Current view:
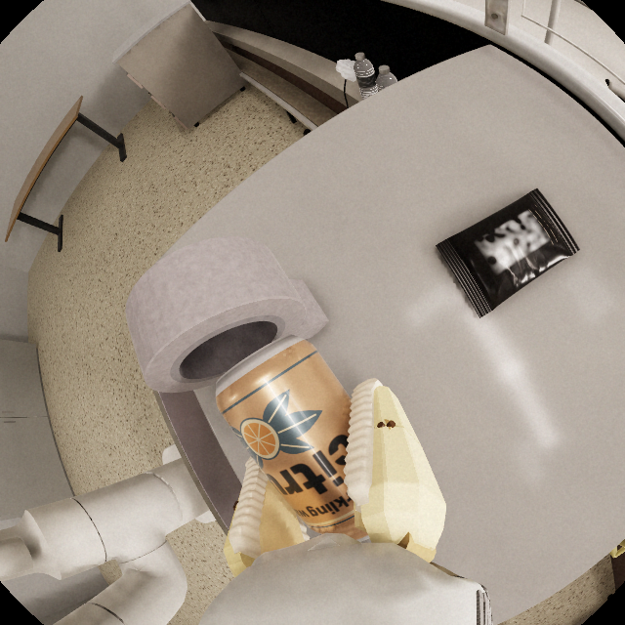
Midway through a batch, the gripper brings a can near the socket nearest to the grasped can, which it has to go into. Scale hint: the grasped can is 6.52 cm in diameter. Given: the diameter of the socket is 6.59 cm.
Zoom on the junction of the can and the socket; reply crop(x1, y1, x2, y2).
crop(80, 260, 400, 580)
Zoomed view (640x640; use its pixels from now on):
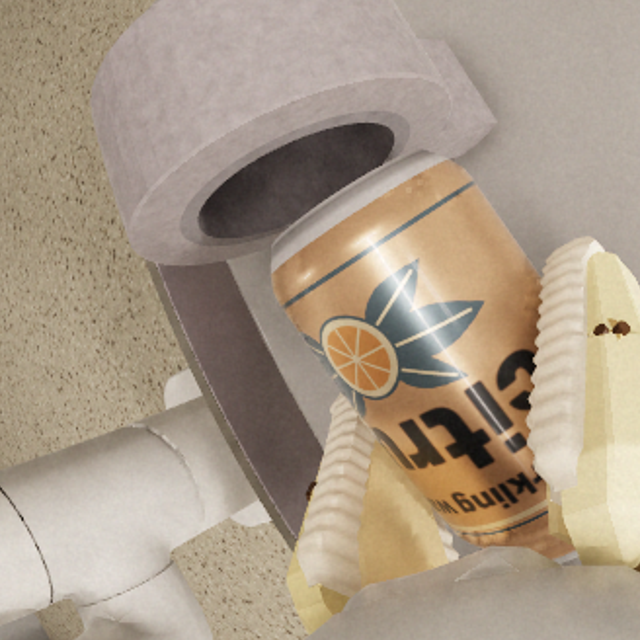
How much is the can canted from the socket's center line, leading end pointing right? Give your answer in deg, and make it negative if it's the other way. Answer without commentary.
-5
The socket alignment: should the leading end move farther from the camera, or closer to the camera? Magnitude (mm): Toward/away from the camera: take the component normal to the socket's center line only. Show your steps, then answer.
Leading end at (348,199), socket at (299,186)
Gap along the axis ≈ 12.6 mm
Pushed straight in, it lands at (329,162)
Its miss has a component of 8.1 px closer to the camera
Scale that way ≈ 1.13 px/mm
Offset = 8.1 / 1.13 = 7.2 mm
Final answer: Farther, 7.2 mm
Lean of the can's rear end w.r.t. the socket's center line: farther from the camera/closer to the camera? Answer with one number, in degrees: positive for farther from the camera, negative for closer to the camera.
9
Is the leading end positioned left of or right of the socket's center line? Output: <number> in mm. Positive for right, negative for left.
11.2
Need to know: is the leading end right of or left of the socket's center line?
Right
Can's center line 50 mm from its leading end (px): (447,343)
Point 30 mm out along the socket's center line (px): (344,274)
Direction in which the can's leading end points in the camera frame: [-0.57, -0.81, 0.14]
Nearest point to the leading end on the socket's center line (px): (317,222)
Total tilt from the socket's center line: 10 degrees
